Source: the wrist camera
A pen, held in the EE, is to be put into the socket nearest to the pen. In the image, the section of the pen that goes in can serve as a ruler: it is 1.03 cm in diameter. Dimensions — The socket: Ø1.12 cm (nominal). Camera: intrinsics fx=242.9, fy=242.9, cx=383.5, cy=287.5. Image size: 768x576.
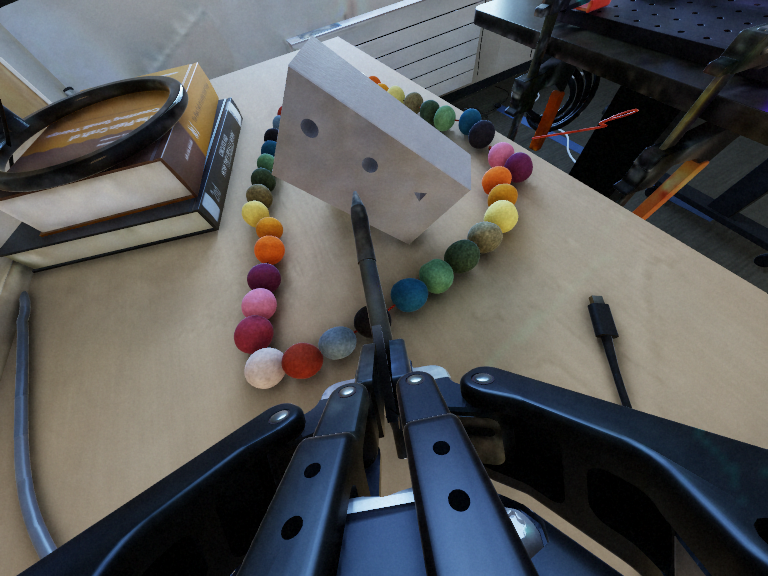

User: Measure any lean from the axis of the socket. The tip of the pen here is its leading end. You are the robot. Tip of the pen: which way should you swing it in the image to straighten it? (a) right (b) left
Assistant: a
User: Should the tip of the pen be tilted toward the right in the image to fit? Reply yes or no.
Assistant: yes
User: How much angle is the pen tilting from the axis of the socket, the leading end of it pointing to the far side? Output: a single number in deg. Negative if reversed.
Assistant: -2
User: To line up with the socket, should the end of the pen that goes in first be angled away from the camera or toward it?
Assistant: away
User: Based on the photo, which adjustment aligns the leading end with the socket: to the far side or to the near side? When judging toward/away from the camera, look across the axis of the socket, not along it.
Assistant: Near side
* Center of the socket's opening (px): (369, 165)
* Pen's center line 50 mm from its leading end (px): (368, 262)
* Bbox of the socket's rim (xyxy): [361, 157, 377, 172]
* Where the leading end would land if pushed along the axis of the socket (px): (363, 164)
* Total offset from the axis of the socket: 4.4 mm
